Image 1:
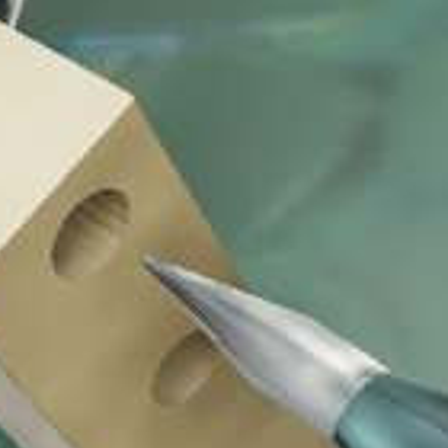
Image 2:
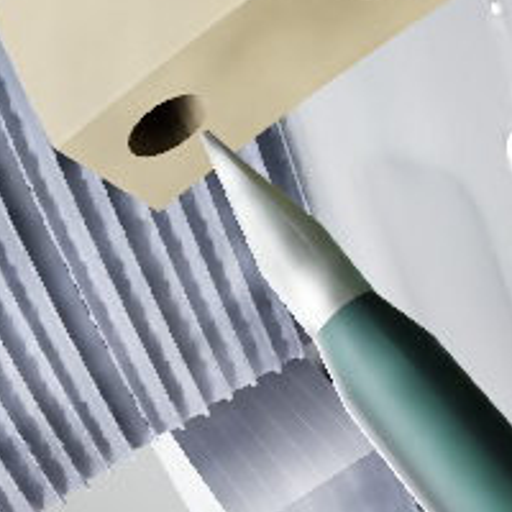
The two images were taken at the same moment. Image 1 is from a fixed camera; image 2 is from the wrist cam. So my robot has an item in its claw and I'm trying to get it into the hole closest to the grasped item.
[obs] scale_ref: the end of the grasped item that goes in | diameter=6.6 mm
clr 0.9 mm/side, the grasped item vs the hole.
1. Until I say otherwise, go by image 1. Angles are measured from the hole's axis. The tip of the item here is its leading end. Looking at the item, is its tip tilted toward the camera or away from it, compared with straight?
toward
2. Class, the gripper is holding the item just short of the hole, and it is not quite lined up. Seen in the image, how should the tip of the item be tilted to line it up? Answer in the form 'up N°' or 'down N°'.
down 2°
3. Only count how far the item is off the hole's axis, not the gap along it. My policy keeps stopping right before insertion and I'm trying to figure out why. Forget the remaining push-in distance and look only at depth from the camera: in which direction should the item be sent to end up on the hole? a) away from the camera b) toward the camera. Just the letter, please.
b
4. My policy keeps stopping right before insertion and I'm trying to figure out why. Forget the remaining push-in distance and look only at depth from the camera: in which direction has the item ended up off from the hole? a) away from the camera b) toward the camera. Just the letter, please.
a
